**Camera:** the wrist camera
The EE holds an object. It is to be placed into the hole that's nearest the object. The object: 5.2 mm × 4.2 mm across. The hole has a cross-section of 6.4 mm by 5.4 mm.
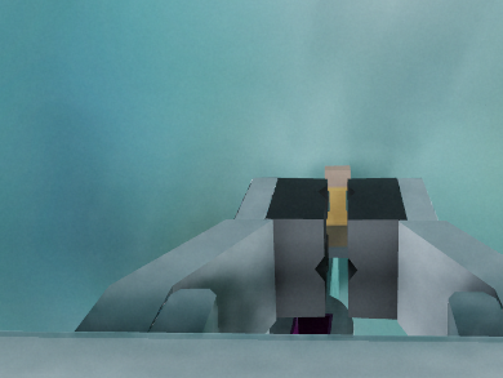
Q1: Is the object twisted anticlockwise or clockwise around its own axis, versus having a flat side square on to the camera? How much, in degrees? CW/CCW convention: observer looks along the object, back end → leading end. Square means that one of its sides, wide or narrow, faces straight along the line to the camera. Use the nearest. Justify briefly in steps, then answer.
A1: Across its leading end, its midline runs from (325, 250) to (351, 250)
Square to the camera, that would run from (325, 250) to (351, 250)
So it's rolled about 0°
Answer: 0°

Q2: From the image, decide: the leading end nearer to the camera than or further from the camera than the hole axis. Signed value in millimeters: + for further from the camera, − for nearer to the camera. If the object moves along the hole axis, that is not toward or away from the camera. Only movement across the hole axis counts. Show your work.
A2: Leading end at (338, 250), hole at (311, 326)
Gap along the axis ≈ 11.5 mm
Pushed straight in, it lands at (339, 297)
Its miss has a component of 27.7 px further from the camera
Scale that way ≈ 4.33 px/mm
Offset = 27.7 / 4.33 = 6.4 mm
Answer: +6.4

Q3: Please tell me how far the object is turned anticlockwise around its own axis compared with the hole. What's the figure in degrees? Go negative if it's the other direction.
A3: +6

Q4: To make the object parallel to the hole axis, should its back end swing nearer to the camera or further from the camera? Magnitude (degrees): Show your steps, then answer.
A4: If it were straight, the object would be seen about 49° from end-on
It's seen about 54° from end-on
Its back end leans 54 - 49 = 5° further from the camera, so its leading end points nearer to the camera
Answer: 5° nearer
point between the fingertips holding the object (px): (338, 207)
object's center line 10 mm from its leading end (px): (337, 204)
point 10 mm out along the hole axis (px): (309, 283)
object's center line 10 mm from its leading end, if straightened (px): (337, 206)
